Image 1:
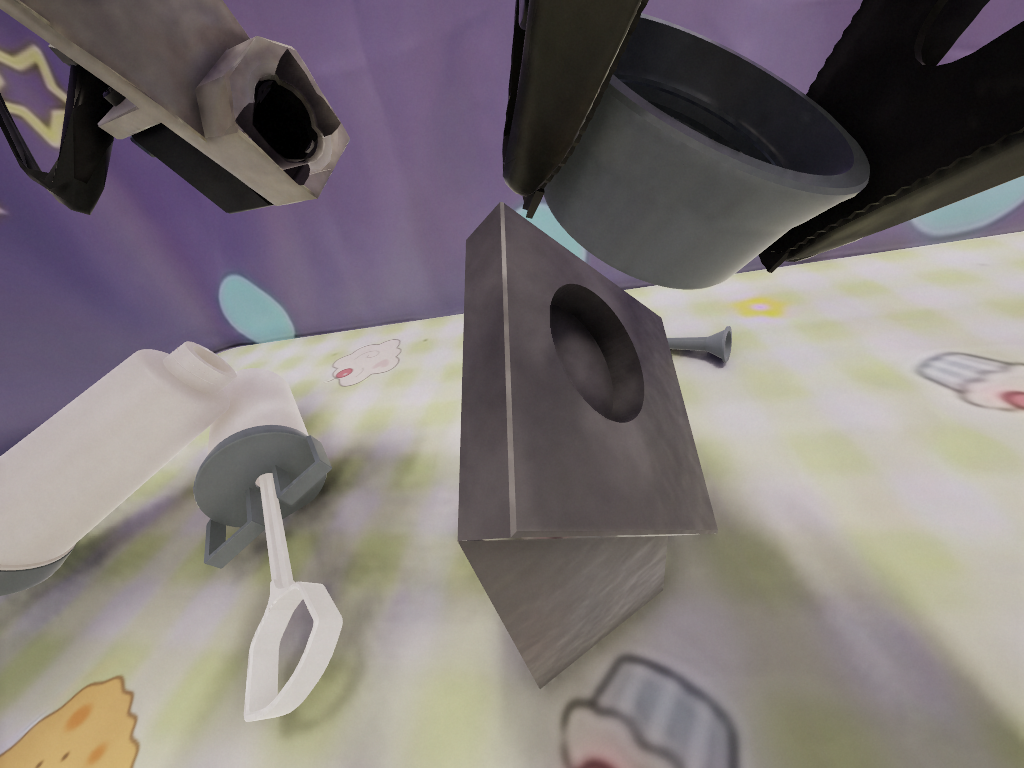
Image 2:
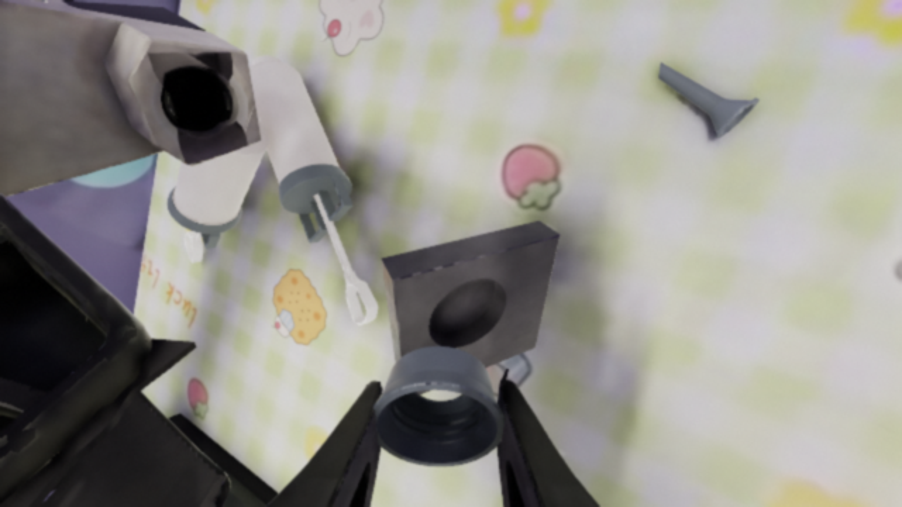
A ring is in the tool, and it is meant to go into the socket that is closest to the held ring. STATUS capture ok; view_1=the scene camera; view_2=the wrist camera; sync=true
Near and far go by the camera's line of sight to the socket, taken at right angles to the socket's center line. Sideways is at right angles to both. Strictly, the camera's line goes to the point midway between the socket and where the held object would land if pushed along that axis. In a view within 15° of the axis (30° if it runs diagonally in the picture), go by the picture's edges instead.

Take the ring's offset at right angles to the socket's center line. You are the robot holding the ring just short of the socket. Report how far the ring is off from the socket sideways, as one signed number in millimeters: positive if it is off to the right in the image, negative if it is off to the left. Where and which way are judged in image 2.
-20.5 mm

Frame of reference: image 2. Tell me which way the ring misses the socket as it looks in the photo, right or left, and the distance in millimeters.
Left, 20.5 millimeters

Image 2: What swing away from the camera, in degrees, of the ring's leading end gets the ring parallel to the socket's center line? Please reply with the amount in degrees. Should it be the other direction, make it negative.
-14

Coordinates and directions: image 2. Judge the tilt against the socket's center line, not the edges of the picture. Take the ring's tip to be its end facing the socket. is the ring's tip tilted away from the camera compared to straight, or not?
yes

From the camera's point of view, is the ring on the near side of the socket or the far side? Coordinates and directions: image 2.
The near side.

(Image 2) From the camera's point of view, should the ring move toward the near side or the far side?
Toward the far side.

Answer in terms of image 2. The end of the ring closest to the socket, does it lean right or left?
It leans right.

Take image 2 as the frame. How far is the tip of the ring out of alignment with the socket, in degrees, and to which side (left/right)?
23 degrees, right
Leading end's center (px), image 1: (640, 212)
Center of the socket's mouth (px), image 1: (601, 350)
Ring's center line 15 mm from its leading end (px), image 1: (718, 87)
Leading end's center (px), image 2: (439, 381)
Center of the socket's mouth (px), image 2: (469, 315)
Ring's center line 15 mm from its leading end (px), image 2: (437, 428)
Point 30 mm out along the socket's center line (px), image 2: (512, 374)
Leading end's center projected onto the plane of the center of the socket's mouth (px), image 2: (412, 328)
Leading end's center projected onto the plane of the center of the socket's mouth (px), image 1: (526, 298)

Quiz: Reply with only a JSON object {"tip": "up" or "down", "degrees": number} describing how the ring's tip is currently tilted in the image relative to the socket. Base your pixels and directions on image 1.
{"tip": "down", "degrees": 20}

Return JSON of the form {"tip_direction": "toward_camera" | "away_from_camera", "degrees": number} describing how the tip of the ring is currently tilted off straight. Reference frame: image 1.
{"tip_direction": "away_from_camera", "degrees": 18}

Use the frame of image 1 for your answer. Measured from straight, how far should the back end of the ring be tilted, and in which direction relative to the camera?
18°, away from the camera

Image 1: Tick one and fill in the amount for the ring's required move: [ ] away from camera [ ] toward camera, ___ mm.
Away from camera, 15.9 mm
